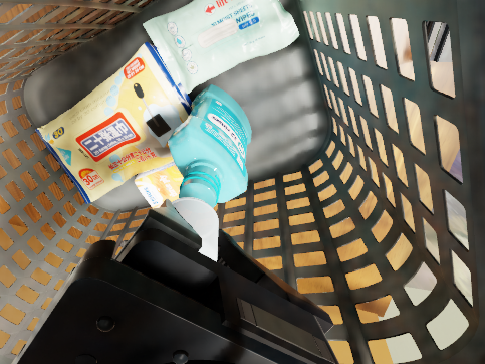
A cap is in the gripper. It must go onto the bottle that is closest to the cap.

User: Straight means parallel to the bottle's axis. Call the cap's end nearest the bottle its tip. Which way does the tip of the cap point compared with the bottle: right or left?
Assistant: Left

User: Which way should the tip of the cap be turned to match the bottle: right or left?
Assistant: Right

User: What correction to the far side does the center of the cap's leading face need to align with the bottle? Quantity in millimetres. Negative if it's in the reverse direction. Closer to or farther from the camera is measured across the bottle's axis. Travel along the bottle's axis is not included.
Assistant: 6

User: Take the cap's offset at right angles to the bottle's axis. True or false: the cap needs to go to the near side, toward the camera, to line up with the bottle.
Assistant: False

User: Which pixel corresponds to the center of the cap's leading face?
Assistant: [190, 216]

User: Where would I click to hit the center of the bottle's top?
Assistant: [196, 199]

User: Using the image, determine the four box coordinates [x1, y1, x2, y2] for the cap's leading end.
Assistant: [165, 197, 214, 234]

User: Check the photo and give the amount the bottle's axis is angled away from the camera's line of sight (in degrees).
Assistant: 40 degrees

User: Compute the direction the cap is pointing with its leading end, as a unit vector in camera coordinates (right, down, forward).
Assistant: [0.10, -0.49, 0.86]

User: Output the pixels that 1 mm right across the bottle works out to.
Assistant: 1.5

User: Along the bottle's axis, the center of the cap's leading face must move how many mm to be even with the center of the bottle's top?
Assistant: 24 mm

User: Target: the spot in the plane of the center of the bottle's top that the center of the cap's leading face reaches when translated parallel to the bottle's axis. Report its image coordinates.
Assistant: [197, 193]
